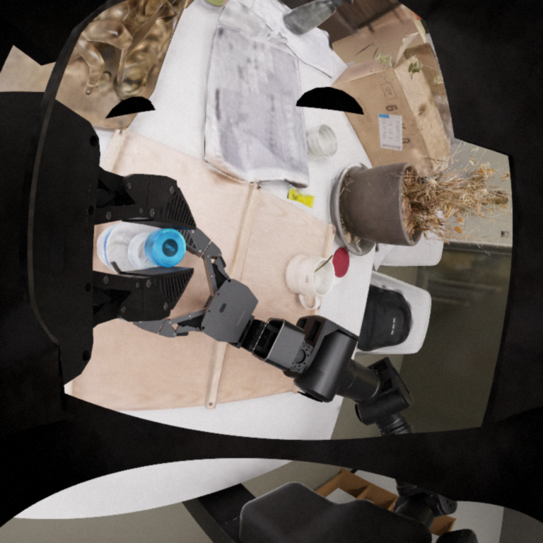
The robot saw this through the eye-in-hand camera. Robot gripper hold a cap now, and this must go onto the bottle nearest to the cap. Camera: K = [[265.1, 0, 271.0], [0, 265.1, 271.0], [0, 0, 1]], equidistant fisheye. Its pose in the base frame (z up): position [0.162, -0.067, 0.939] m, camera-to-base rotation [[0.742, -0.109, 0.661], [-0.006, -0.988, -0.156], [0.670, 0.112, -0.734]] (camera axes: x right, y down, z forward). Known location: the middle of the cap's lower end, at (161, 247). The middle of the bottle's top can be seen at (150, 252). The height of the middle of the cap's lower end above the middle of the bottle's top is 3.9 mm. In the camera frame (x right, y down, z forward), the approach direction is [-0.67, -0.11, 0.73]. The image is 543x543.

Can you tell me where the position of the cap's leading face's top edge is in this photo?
(164, 228)

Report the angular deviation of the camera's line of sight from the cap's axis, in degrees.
24 degrees

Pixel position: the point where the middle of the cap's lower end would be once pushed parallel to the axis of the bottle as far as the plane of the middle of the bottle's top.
(159, 247)

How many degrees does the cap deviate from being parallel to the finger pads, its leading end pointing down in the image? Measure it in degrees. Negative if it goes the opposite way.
0

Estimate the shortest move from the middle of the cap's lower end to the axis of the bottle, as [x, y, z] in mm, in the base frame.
[-8.3, -3.7, 0.0]

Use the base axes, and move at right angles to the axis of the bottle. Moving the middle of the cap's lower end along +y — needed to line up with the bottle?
no

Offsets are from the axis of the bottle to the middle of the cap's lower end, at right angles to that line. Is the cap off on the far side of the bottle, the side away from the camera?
Yes

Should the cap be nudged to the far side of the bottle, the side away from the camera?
No

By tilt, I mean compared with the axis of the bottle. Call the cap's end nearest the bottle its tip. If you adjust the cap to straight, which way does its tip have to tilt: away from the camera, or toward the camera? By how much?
Away from the camera, 6 degrees

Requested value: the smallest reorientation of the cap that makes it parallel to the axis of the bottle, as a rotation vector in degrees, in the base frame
[0, -6, 0]
